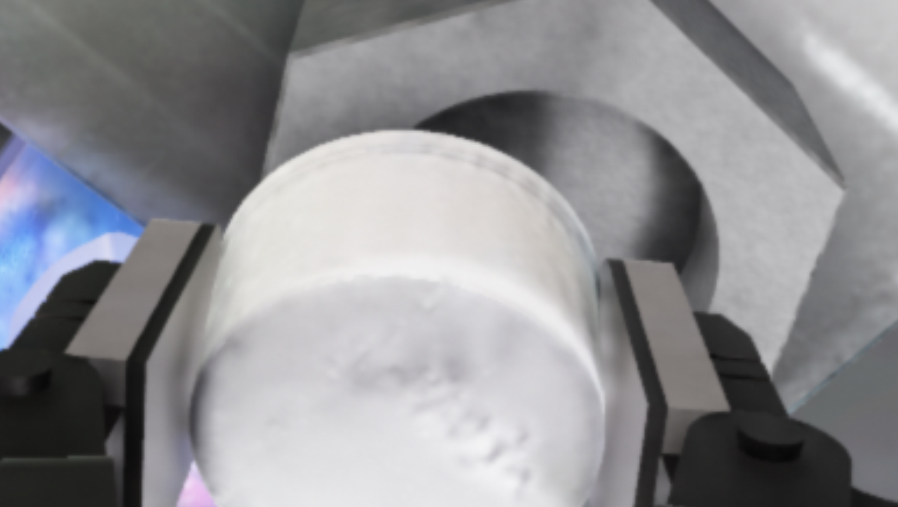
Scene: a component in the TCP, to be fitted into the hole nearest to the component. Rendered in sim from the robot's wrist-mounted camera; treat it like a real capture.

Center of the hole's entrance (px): (527, 267)
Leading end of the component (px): (406, 296)
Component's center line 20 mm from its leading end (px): (398, 421)
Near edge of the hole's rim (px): (530, 89)
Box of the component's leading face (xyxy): [215, 130, 600, 440]
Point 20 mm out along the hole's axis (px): (535, 364)
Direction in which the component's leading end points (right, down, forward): [0.04, -0.53, 0.85]
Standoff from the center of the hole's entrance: 0.77 cm
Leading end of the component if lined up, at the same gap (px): (530, 302)
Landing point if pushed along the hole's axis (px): (409, 261)
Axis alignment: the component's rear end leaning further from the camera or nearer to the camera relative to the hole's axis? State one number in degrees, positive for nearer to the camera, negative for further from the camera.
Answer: -7
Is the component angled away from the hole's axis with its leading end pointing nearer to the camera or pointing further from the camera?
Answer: Nearer
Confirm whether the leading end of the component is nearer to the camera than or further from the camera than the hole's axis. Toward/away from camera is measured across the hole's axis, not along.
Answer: Nearer
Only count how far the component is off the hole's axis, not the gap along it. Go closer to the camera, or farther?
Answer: Farther.
